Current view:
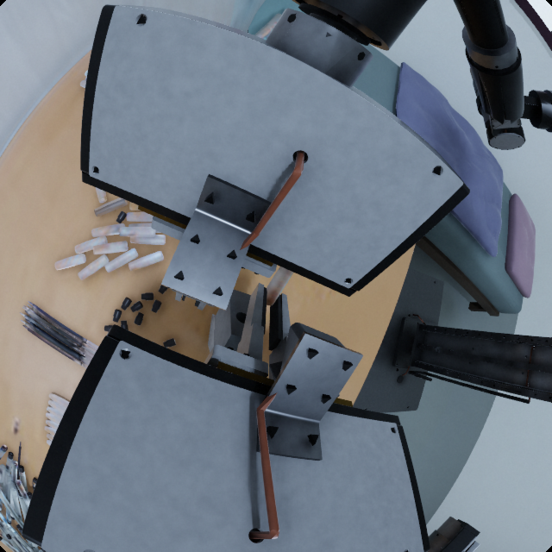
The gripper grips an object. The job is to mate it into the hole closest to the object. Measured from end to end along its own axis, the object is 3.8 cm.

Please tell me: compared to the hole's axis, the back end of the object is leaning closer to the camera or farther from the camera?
farther

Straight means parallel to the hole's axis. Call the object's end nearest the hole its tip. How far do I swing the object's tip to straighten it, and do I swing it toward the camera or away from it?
7°, away from the camera

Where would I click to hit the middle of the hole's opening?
(243, 318)

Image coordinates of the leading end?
(266, 302)

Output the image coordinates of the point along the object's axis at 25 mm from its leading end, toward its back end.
(284, 274)

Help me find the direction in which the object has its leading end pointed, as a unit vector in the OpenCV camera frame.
[-0.51, 0.81, 0.29]

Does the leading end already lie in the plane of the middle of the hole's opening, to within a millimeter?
no

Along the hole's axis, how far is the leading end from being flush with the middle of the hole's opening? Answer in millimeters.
22 mm

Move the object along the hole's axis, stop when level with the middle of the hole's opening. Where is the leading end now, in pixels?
(253, 323)

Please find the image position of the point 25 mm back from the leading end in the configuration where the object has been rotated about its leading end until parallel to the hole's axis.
(282, 275)
